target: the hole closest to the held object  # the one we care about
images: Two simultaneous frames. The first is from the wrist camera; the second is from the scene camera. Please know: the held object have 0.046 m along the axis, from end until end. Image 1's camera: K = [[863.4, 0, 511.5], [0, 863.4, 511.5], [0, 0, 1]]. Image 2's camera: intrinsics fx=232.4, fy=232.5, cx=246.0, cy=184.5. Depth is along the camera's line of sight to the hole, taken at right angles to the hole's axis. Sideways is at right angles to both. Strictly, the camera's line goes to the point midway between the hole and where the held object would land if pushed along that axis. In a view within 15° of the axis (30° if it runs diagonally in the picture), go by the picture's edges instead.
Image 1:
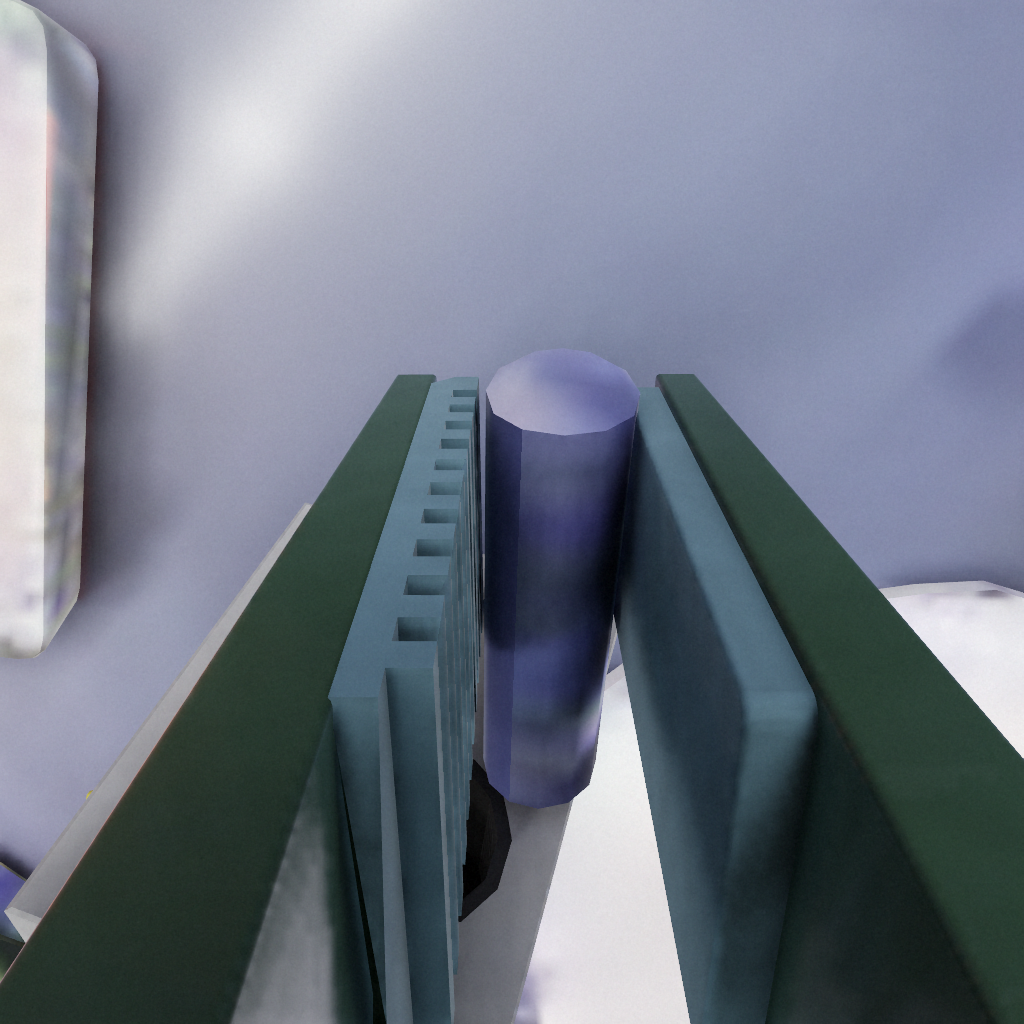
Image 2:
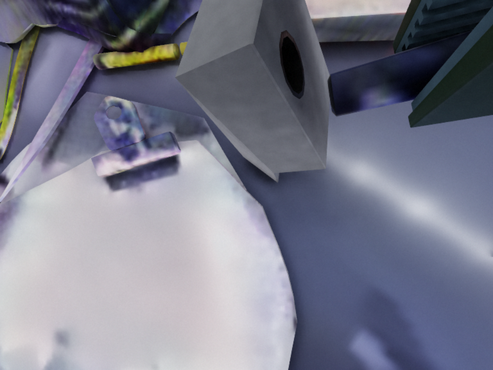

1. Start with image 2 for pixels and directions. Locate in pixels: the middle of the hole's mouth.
x=293, y=66

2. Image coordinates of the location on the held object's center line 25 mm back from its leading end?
x=429, y=71

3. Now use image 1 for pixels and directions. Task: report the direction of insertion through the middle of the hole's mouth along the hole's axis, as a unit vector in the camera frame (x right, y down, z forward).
[-0.11, 0.73, 0.67]

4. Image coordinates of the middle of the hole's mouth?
x=424, y=831

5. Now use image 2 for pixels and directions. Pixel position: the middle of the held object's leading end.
x=329, y=96

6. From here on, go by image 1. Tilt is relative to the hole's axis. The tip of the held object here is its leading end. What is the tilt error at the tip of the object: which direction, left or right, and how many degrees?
Right, 6°

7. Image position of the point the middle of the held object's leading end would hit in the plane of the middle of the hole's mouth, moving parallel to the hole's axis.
x=527, y=813

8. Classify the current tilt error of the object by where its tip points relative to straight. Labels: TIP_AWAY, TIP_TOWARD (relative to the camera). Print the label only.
TIP_TOWARD

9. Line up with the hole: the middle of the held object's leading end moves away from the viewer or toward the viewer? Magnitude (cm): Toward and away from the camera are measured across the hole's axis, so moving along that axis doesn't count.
toward, 0.4 cm

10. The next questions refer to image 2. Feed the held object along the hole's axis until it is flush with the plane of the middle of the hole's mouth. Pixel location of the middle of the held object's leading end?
x=297, y=104

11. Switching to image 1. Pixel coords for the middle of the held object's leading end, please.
x=539, y=765

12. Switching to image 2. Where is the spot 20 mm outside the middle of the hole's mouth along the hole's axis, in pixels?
x=361, y=43

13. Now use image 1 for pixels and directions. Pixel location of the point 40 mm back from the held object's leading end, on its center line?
x=555, y=444

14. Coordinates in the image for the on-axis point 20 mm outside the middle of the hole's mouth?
x=432, y=732

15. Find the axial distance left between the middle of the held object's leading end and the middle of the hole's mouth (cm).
1.0 cm

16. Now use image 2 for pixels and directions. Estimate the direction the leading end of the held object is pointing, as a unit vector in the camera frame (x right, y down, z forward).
[-0.91, 0.12, 0.40]

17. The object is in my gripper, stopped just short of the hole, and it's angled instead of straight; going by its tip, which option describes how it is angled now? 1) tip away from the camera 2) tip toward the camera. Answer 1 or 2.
2
